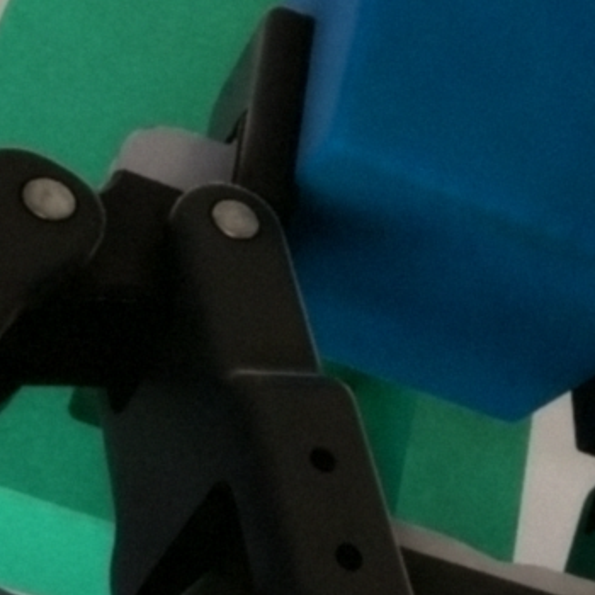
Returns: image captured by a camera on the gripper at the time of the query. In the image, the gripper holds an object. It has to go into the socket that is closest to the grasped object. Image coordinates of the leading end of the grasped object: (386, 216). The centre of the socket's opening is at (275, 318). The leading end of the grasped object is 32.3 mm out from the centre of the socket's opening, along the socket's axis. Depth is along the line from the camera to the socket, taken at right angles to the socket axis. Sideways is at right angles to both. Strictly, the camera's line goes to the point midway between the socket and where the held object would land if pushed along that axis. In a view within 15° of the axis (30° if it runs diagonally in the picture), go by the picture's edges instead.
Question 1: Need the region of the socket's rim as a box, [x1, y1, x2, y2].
[64, 121, 446, 530]

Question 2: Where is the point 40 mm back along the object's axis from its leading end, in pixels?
(523, 86)

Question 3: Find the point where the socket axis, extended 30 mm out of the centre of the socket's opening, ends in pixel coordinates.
(354, 244)

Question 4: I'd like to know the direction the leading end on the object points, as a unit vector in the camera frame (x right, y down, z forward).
[-0.46, 0.47, 0.76]

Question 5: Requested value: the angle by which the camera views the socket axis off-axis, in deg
30°

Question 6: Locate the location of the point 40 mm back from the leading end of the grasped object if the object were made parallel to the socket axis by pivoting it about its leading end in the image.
(527, 85)

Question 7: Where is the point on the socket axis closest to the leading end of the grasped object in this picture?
(361, 238)

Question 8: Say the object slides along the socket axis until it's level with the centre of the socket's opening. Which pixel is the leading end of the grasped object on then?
(299, 297)

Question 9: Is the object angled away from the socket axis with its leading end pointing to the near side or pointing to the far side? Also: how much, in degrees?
far side, 1°

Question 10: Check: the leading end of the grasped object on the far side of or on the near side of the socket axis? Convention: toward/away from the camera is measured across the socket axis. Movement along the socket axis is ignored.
far side

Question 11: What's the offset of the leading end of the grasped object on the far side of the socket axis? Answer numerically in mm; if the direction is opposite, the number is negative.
6

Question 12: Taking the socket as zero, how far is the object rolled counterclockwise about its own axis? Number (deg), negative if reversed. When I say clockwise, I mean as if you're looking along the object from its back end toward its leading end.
1

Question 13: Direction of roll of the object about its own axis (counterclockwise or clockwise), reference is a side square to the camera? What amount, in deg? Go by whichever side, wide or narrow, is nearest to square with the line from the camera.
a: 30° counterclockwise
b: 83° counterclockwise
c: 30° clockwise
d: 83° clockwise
a
